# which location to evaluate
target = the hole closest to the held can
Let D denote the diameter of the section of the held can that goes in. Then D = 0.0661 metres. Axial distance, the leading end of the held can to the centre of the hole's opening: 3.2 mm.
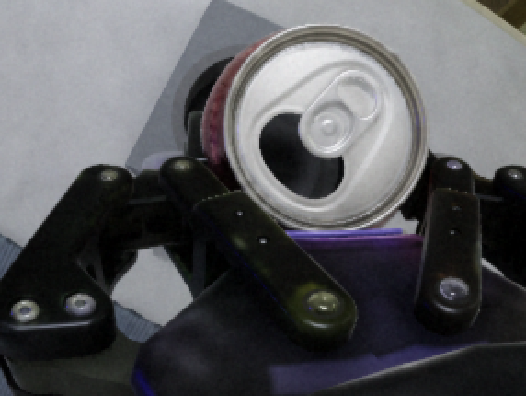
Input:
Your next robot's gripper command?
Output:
Swing the held can's top 4 deg to the right, pivoting on its lower end. Shift the held can 1.13 cm to the left and 2.49 cm toward the top of the picture. Then push it straight in.
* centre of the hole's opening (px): (249, 117)
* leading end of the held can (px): (273, 164)
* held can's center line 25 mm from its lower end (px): (280, 160)
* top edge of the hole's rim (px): (247, 55)
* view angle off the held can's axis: 8 deg
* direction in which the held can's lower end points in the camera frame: [0.04, 0.20, 0.98]
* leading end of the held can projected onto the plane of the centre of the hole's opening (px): (271, 165)
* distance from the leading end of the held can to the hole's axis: 2.73 cm
